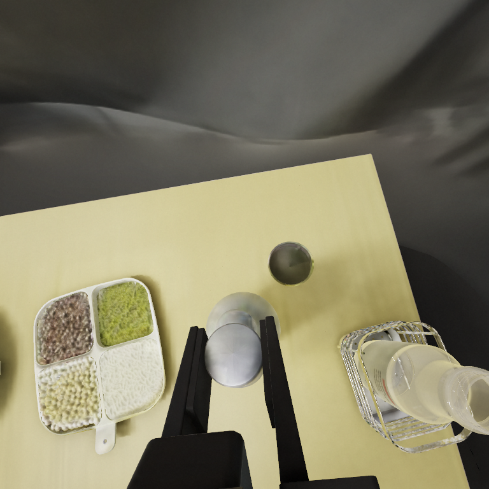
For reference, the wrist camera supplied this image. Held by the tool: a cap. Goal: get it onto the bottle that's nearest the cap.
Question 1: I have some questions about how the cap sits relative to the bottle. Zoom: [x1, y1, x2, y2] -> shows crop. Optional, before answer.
[190, 300, 330, 440]
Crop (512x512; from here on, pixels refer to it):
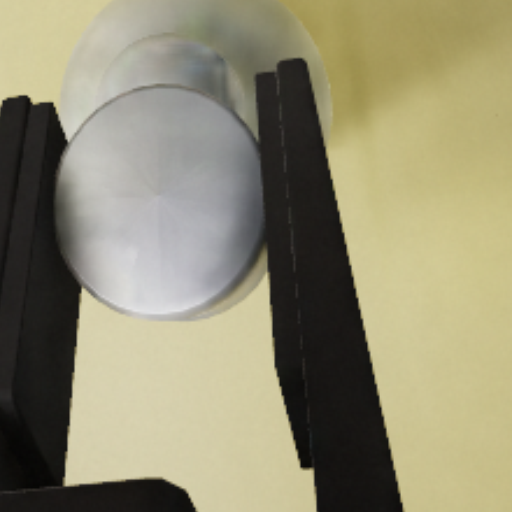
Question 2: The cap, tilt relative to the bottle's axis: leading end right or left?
right
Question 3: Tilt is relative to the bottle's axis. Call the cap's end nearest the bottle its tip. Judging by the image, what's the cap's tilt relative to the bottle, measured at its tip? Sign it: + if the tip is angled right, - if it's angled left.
4°
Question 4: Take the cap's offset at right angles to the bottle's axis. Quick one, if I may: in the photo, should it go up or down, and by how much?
Up, 15 mm
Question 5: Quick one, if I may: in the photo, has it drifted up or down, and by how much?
Down, 15 mm
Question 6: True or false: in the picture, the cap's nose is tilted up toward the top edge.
False
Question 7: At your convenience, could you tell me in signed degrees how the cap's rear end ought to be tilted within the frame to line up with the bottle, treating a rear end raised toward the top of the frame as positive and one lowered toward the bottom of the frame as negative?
-10°
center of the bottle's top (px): (167, 108)
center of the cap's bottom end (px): (185, 212)
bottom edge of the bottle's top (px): (166, 186)
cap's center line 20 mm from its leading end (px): (161, 197)
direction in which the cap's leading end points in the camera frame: [0.14, 0.44, 0.89]
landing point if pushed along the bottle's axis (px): (204, 192)
